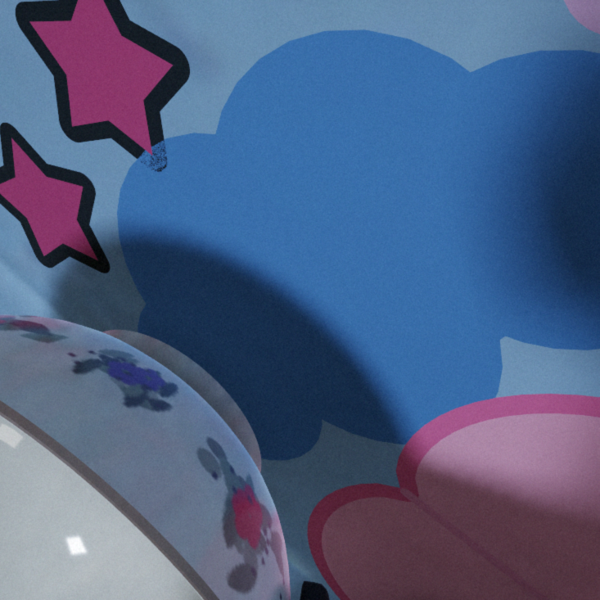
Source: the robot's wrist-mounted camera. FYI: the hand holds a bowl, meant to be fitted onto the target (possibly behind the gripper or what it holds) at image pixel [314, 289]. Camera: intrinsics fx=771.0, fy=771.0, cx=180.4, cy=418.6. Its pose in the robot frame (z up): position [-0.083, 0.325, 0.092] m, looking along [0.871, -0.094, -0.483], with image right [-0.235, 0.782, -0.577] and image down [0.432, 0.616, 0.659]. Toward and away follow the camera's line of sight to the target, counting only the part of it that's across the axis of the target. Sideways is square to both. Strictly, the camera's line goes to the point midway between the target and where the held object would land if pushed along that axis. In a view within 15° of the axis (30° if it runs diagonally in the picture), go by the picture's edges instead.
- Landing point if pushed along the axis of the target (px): (240, 335)
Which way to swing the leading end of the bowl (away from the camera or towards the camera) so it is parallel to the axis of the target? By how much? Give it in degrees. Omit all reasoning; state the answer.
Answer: Towards, 1 degree
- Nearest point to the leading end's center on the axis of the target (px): (236, 381)
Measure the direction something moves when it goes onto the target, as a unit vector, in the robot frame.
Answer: [0.00, 0.00, -1.00]
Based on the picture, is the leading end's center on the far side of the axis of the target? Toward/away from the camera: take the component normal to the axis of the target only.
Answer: Yes
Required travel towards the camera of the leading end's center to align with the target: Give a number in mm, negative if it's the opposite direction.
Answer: 23.9
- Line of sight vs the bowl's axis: 61 degrees
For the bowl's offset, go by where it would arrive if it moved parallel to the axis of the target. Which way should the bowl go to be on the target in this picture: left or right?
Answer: right
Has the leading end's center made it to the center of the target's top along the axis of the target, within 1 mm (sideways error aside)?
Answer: No
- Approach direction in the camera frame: [0.58, -0.66, 0.48]
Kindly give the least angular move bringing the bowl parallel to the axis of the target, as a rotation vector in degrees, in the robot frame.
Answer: [0, 1, 0]
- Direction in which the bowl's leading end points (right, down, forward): [0.57, -0.65, 0.49]
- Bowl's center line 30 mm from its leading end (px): (61, 537)
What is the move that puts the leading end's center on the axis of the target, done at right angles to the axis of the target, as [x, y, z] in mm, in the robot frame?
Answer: [-23.3, 7.1, 0.0]
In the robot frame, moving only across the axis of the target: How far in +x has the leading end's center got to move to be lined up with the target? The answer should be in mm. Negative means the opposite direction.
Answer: -23.3
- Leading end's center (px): (167, 417)
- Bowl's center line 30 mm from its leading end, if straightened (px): (60, 538)
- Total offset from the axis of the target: 24.3 mm
